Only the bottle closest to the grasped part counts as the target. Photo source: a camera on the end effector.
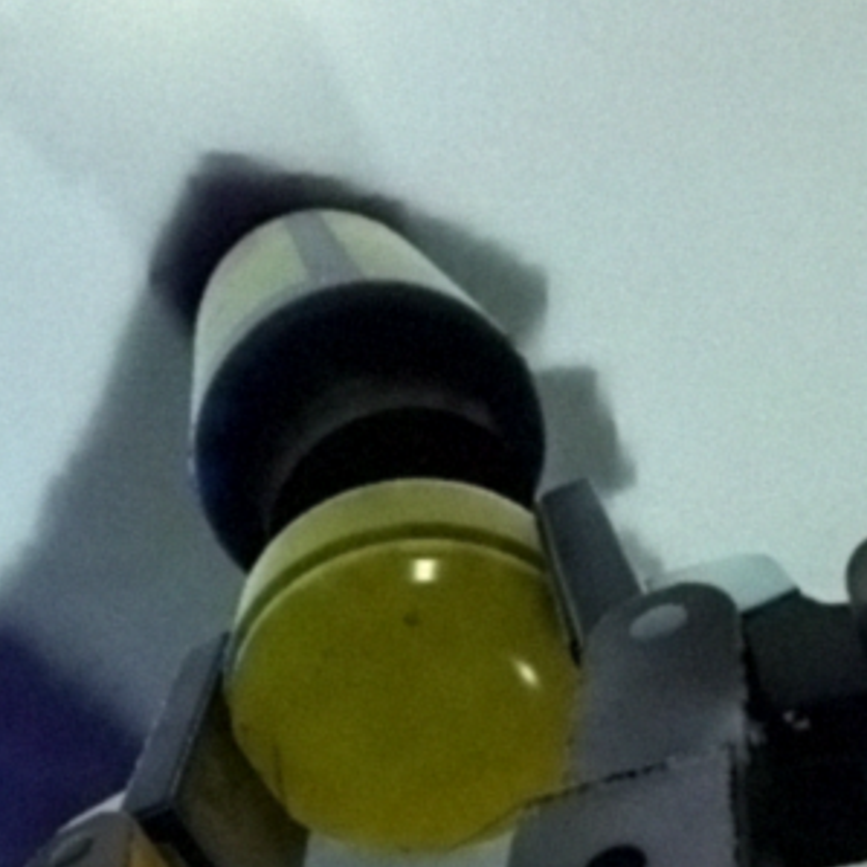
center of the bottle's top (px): [405, 537]
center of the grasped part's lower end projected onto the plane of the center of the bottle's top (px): [402, 606]
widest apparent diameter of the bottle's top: 274 px
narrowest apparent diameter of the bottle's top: 245 px
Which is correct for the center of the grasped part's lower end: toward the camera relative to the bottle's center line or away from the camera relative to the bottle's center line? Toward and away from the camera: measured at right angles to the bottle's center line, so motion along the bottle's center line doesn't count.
away
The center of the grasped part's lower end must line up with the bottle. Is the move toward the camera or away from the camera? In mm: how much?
toward, 8.4 mm
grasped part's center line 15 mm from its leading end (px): [422, 723]
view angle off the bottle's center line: 27°
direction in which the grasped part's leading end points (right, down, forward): [-0.07, -0.51, 0.85]
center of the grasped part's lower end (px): [414, 640]
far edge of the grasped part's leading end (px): [463, 768]
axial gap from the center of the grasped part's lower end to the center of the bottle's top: 8.2 mm
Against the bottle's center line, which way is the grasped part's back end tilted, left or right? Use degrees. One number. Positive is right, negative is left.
-8
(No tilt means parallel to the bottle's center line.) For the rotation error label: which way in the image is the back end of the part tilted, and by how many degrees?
Left, 8°
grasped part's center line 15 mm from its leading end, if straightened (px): [440, 716]
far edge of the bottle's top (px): [444, 647]
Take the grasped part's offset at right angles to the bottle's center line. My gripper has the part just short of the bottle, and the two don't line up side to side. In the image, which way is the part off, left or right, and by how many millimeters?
Left, 3.0 mm
